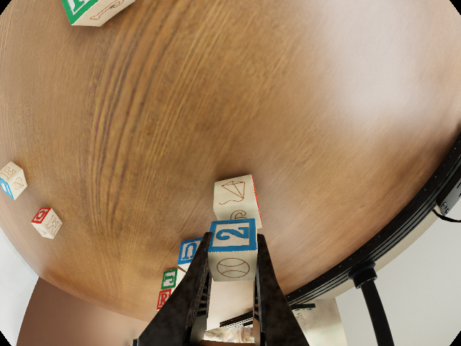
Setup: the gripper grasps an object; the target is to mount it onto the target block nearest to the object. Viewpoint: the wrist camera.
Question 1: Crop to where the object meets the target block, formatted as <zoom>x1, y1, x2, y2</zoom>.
<zoom>180, 170, 290, 280</zoom>
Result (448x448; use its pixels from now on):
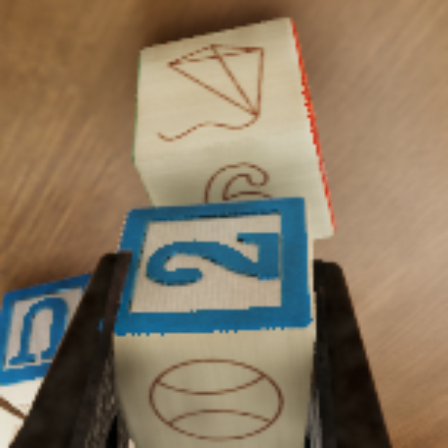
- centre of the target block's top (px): (240, 203)
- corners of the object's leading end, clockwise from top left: (125, 204), (307, 191), (318, 321), (157, 330)
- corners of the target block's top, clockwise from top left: (129, 161), (313, 125), (337, 238), (179, 267)
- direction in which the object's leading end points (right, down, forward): [0.07, -0.39, 0.92]
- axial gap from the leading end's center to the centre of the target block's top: 6.8 mm
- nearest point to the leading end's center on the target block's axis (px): (242, 234)
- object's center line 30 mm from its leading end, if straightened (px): (235, 423)
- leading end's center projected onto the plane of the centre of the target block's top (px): (225, 237)

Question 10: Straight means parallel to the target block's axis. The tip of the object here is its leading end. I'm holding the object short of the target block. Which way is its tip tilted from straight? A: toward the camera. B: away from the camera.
B

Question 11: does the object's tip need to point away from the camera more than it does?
no

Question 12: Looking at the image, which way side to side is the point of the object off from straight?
Right

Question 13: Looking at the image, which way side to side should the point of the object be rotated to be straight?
Left

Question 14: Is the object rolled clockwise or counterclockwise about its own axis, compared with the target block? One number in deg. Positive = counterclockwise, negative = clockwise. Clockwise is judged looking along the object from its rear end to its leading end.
-6

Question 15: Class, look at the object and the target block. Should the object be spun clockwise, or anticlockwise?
anticlockwise

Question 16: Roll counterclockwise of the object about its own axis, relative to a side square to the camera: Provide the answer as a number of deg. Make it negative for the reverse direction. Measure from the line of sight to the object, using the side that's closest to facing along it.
11

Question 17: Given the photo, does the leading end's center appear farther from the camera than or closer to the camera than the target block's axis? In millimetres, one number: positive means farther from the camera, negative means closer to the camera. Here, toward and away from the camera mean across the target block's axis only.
9.0

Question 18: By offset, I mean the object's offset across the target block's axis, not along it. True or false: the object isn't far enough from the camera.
False
